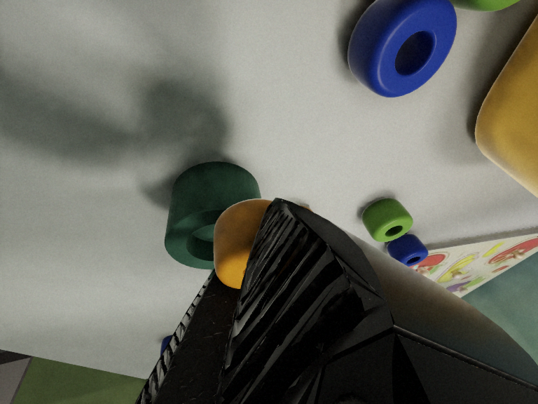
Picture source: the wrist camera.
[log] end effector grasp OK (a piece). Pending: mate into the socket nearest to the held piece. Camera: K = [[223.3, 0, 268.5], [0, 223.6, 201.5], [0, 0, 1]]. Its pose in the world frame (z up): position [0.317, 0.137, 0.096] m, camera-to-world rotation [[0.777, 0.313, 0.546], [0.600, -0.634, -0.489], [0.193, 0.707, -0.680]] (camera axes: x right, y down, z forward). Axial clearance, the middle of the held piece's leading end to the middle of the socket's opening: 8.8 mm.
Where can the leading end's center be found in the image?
(253, 222)
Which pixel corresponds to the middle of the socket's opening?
(220, 244)
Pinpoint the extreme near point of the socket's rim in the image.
(216, 223)
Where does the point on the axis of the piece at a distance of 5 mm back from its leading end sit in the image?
(255, 234)
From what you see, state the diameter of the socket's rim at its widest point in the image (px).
67
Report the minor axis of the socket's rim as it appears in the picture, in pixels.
38
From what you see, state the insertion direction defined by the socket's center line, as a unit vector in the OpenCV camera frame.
[-0.19, -0.71, 0.68]
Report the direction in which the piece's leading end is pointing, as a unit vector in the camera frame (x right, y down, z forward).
[-0.18, -0.72, 0.67]
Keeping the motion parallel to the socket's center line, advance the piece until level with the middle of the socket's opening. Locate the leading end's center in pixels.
(250, 205)
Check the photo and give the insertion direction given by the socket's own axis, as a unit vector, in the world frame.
[0.00, 0.00, -1.00]
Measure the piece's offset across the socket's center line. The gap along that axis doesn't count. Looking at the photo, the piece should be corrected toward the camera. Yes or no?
No
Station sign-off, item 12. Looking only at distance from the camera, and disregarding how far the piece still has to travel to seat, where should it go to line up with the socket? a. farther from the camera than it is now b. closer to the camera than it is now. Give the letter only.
a
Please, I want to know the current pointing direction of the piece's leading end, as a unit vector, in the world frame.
[0.00, 0.02, -1.00]
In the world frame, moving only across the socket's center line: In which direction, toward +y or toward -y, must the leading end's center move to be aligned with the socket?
-y
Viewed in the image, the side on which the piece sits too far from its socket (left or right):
Right
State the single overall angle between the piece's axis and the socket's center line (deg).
1
